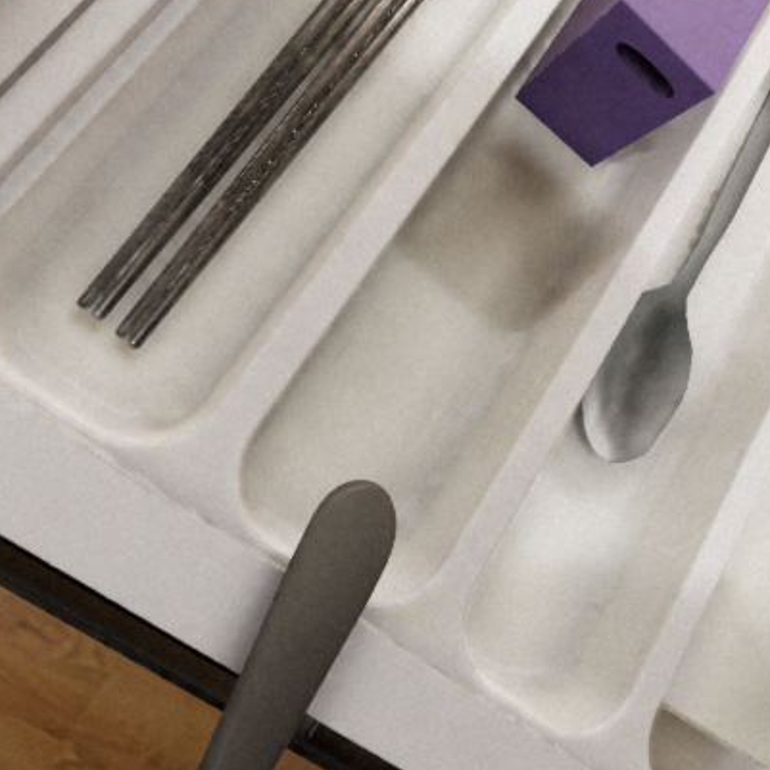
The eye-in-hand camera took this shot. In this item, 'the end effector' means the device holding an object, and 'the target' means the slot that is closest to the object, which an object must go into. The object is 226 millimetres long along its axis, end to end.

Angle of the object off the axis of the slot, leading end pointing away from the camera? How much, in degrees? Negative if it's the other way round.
12

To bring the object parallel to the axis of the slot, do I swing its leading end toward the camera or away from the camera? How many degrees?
Toward, 12°

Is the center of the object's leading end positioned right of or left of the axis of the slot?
Left

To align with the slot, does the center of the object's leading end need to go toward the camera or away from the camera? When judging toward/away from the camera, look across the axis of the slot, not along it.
Toward

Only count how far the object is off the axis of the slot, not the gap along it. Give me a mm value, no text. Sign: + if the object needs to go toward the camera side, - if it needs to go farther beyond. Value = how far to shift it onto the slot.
3.9

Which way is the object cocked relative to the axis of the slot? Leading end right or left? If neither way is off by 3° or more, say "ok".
Left

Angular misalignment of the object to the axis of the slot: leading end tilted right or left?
Left
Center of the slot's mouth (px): (644, 70)
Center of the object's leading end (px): (378, 484)
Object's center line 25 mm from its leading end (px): (325, 586)
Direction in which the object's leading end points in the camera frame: [0.42, -0.78, 0.46]
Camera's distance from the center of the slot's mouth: 21.7 cm
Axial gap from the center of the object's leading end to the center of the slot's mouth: 13.06 cm
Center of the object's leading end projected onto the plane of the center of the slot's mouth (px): (634, 77)
